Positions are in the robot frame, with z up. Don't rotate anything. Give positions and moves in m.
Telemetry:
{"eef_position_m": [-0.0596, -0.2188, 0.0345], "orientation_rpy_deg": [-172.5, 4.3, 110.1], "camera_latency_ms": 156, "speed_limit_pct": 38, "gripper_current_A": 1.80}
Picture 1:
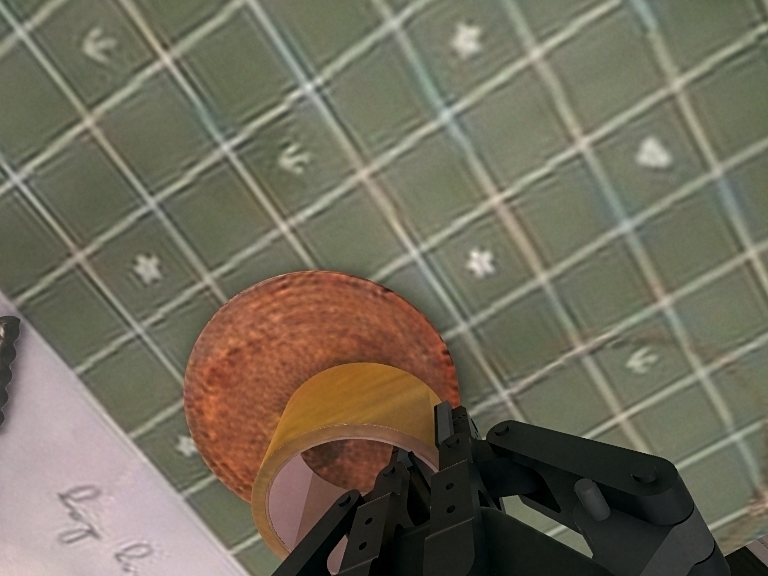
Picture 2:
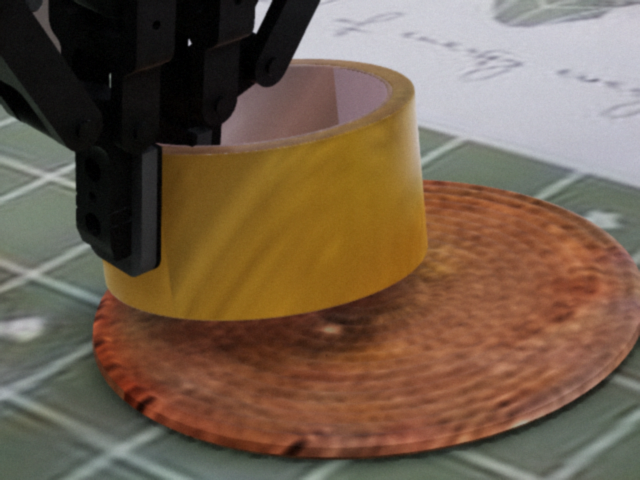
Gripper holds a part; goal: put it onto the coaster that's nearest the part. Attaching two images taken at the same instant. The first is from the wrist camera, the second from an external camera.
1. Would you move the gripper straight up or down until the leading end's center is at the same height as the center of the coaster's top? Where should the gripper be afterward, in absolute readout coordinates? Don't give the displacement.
[-0.0596, -0.2188, 0.0230]

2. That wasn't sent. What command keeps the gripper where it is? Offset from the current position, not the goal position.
[0.0000, 0.0000, 0.0000]
